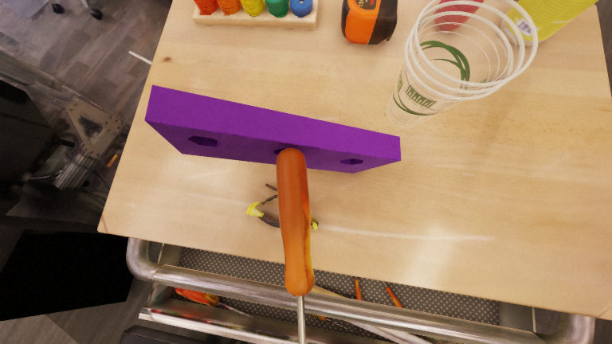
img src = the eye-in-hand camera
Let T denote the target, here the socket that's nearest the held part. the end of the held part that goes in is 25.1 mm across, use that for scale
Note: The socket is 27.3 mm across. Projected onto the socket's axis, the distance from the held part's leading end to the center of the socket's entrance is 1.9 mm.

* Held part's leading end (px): [290, 149]
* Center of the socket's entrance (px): [288, 153]
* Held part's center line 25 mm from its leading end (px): [292, 178]
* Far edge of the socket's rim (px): [288, 156]
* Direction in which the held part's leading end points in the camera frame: [-0.07, -0.98, 0.21]
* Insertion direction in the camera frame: [0.04, -0.98, 0.19]
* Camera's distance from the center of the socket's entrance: 17.9 cm
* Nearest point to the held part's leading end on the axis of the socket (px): [288, 155]
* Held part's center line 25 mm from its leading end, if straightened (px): [288, 178]
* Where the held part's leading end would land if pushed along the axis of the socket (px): [290, 147]
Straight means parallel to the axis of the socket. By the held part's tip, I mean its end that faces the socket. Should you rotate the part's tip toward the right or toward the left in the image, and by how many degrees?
Toward the right, 6°
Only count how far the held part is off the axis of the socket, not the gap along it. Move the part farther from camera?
Yes
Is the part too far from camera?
No
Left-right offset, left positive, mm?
-2 mm
